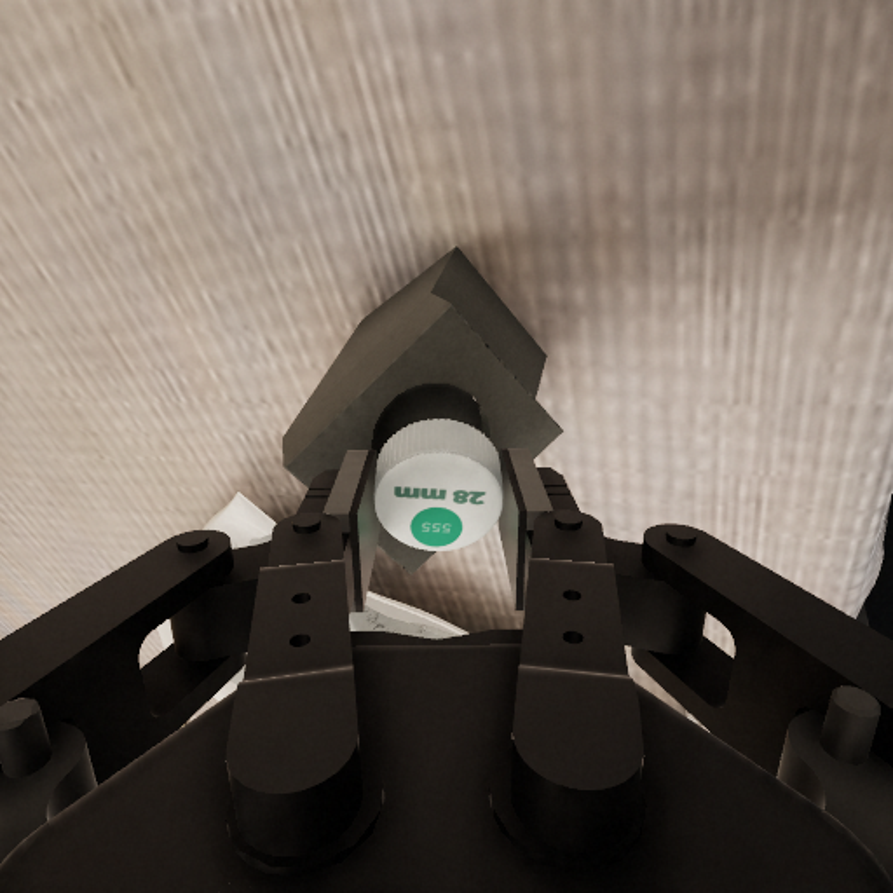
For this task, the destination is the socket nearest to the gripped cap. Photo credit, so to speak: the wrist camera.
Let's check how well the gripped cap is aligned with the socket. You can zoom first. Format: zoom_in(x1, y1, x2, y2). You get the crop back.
zoom_in(260, 340, 510, 590)
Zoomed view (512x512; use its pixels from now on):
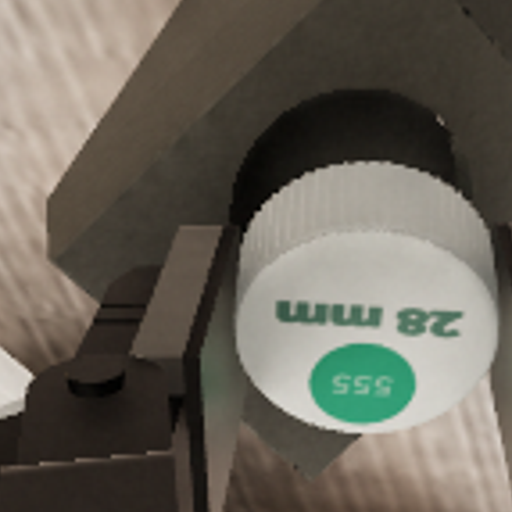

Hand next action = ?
Tilt the gripped cap's back end 12° right and 14° up in the image, pivoting on its leading end. Shift the gripped cap 1.8 mm right and 2.3 mm up in the image. Then guide it straight in.

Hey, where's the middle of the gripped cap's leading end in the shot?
(367, 268)

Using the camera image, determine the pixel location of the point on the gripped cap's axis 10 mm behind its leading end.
(367, 320)

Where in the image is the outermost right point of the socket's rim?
(473, 200)

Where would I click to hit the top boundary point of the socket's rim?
(353, 88)

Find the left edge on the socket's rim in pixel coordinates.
(230, 219)

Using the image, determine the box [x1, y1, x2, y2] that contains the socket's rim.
[230, 88, 472, 324]

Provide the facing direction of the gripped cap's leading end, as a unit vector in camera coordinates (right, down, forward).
[-0.02, -0.56, 0.83]

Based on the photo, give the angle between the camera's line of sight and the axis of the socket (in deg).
23°

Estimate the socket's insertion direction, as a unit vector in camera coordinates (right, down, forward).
[-0.23, -0.33, 0.92]

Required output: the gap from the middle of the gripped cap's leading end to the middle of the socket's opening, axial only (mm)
15.2 mm

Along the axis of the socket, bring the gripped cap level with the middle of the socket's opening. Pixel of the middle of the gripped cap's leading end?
(341, 227)

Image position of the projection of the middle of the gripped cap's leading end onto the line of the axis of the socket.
(381, 249)

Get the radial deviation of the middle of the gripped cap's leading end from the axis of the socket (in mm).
2.9 mm
